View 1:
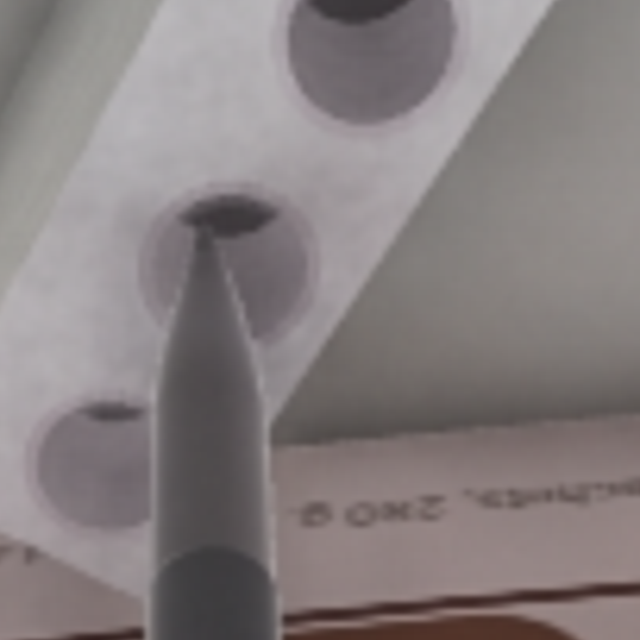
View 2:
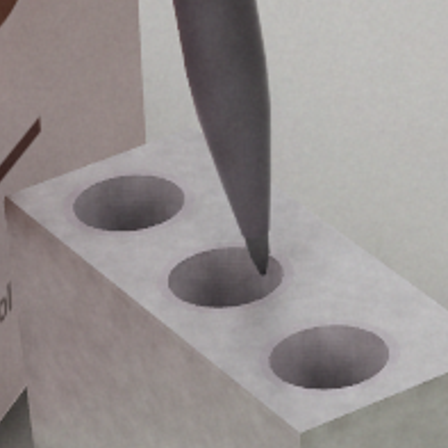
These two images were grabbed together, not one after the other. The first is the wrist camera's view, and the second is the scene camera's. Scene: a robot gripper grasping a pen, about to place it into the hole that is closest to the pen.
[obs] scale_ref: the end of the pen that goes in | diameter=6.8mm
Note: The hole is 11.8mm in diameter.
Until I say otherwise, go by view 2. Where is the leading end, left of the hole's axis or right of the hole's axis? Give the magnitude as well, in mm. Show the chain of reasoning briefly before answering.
Leading end at (263, 274), hole at (225, 277)
Gap along the axis ≈ 0.0 mm
Pushed straight in, it lands at (263, 274)
Its miss has a component of 37.6 px right
Scale that way ≈ 9.79 px/mm
Offset = 37.6 / 9.79 = 3.8 mm
So: Right, 3.8 mm
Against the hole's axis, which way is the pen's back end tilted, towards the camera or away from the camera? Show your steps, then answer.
If it were straight, the pen would be seen about 59° from end-on
It's seen about 61° from end-on
Its back end leans 61 - 59 = 2° away from the camera, so its leading end points towards the camera
So: Away
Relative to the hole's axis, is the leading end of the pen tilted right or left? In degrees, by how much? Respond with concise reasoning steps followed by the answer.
Leading end at (263, 274)
30 mm back along its center line: (217, 9)
If it were straight, that would be at (239, 11)
The difference has a component of 21.7 px left
At about 10.15 px/mm, that's 21.7 / 10.15 = 2.1 mm
Its back end leans asin(2.1 / 30) = 4° that way, so its leading end points right
So: Right, 4°
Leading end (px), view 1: (205, 228)
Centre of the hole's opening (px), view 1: (229, 270)
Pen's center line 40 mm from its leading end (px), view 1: (210, 582)
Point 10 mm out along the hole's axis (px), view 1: (231, 340)
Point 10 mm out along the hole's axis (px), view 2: (217, 192)
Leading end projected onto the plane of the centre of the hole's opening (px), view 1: (205, 228)
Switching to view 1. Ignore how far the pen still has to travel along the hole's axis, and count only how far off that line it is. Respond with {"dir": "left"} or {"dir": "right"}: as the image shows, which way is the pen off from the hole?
{"dir": "left"}
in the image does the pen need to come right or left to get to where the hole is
right
